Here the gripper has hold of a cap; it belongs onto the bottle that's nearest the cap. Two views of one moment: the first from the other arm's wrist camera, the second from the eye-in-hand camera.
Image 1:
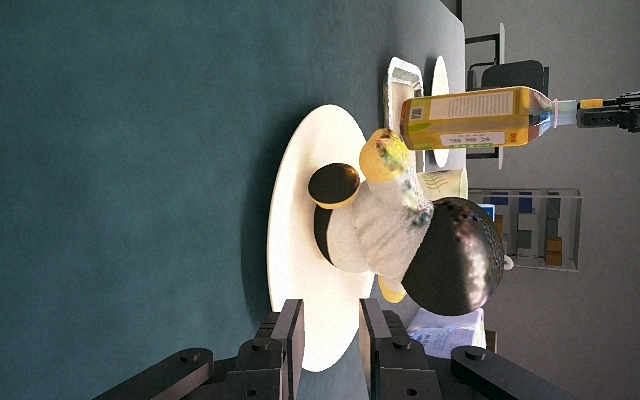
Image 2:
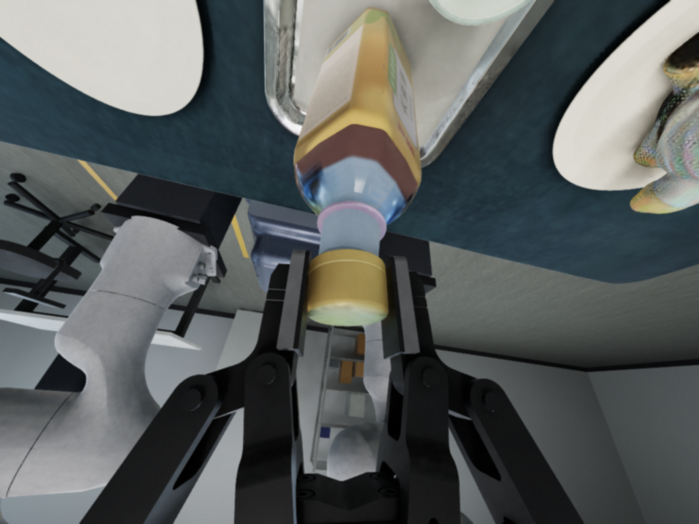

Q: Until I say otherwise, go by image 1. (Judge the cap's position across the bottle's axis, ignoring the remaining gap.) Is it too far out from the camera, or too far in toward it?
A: Too far out from the camera, 0.8 mm.
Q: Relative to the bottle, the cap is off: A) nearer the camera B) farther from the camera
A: B
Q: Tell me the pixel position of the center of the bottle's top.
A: (575, 111)
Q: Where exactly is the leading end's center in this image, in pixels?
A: (579, 114)
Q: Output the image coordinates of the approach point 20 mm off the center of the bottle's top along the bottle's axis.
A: (595, 110)
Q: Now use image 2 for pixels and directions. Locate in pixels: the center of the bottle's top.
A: (347, 263)
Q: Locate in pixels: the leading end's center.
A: (347, 268)
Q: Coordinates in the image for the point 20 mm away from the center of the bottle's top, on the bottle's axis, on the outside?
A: (342, 305)
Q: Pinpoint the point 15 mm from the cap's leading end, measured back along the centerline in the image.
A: (347, 302)
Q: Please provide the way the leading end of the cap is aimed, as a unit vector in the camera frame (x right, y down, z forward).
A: [0.00, -0.87, 0.48]
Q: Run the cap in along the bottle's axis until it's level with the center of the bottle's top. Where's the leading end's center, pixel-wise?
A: (348, 259)
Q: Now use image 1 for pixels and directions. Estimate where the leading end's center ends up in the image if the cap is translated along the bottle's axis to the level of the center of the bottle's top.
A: (574, 114)
